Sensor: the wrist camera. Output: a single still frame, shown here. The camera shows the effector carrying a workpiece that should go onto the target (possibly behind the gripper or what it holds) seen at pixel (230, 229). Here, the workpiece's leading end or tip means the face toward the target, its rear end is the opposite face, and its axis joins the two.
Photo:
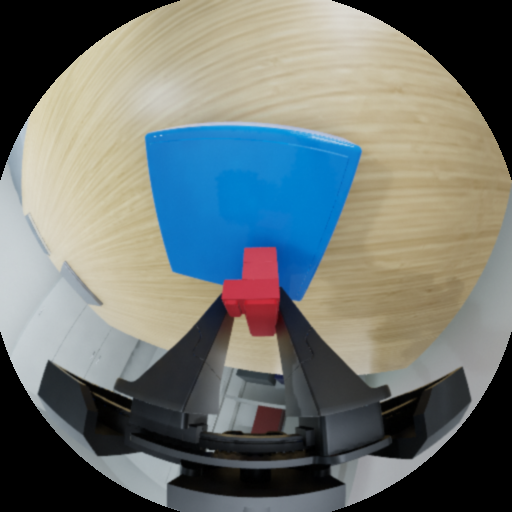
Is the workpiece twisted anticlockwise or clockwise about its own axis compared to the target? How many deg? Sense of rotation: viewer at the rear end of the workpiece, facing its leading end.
Anticlockwise, 8 degrees
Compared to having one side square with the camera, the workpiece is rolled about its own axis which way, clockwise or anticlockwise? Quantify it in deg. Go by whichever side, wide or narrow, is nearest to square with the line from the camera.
Anticlockwise, 2 degrees
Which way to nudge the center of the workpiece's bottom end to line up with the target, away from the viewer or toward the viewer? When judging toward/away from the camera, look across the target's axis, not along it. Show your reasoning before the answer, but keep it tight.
Leading end at x=261, y=275, target at x=230, y=229
Gap along the axis ≈ 6.4 mm
Pushed straight on, it lands at x=263, y=268
Its miss has a component of 22.8 px away from the viewer
Scale that way ≈ 1.28 px/mm
Offset = 22.8 / 1.28 = 17.8 mm
=> Toward
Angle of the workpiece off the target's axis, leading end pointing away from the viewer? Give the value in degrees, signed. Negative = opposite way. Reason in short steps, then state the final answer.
Leading end at x=261, y=275
30 mm back along its center line: x=261, y=322
If it were straight, that would be at x=249, y=318
The difference has a component of 1.4 px away from the viewer
At about 0.99 px/mm, that's 1.4 / 0.99 = 1.4 mm
Its rear end leans asin(1.4 / 30) = 3° that way, so its leading end points toward the viewer
=> -3
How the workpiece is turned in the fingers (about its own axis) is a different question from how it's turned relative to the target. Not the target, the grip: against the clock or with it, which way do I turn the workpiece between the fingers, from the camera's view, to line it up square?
with
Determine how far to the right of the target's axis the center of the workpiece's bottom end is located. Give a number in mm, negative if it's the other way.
26.5
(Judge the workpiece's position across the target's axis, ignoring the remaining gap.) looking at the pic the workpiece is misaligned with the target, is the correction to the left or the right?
to the left
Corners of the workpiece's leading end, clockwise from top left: x=244, y=247, x=275, y=246, x=274, y=294, x=251, y=295
